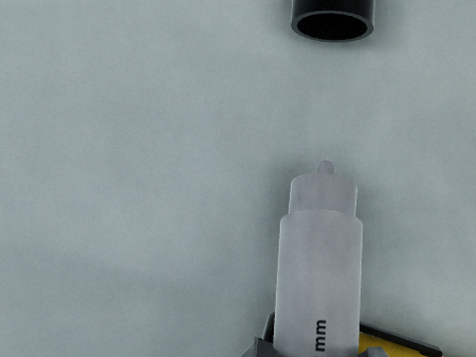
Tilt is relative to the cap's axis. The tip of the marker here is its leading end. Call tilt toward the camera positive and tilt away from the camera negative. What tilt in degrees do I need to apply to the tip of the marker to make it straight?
+12.3°

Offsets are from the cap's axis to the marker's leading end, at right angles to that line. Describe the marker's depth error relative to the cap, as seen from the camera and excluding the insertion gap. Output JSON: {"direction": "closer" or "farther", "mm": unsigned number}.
{"direction": "closer", "mm": 3.1}

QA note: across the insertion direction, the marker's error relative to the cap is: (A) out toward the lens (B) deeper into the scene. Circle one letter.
A
